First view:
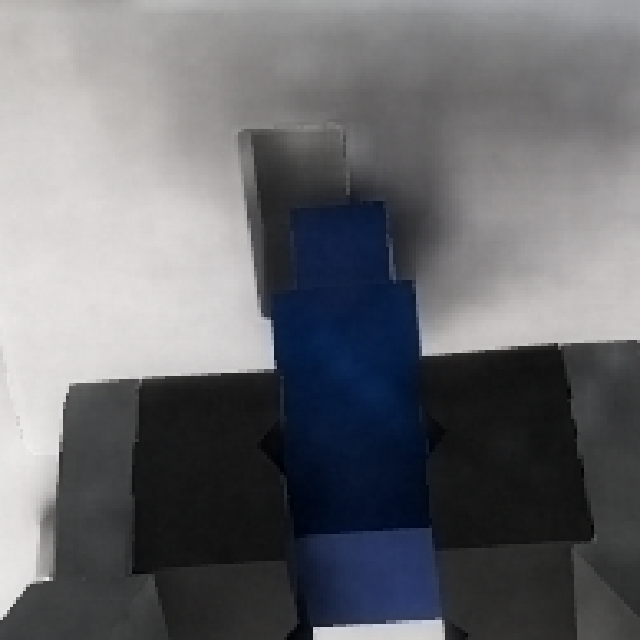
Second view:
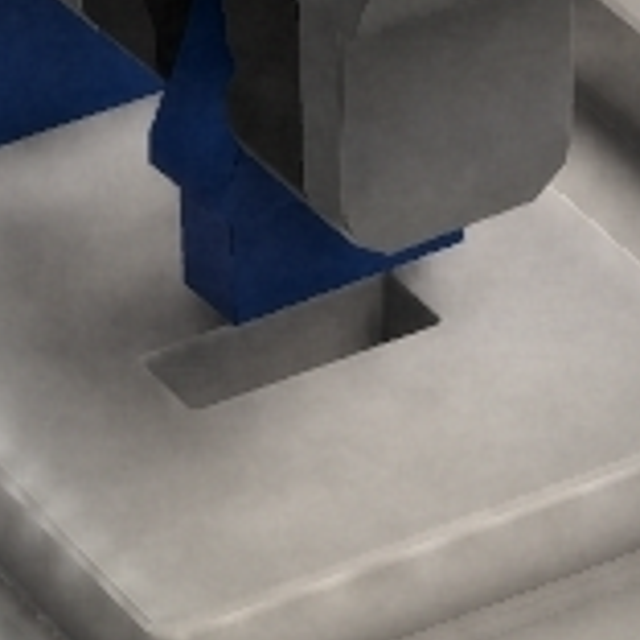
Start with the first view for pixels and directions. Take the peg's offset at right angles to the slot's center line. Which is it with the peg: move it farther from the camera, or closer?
Move it closer to the camera, 4.5 mm.

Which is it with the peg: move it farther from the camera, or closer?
Move it closer to the camera, 4.5 mm.

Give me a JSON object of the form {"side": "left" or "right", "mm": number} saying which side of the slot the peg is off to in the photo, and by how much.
{"side": "right", "mm": 3.5}

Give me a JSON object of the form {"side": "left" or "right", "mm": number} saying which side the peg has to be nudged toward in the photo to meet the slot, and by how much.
{"side": "left", "mm": 3.5}

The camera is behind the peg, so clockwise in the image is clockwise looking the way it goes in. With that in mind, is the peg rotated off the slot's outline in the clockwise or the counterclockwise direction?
It's rotated off in the counterclockwise direction.
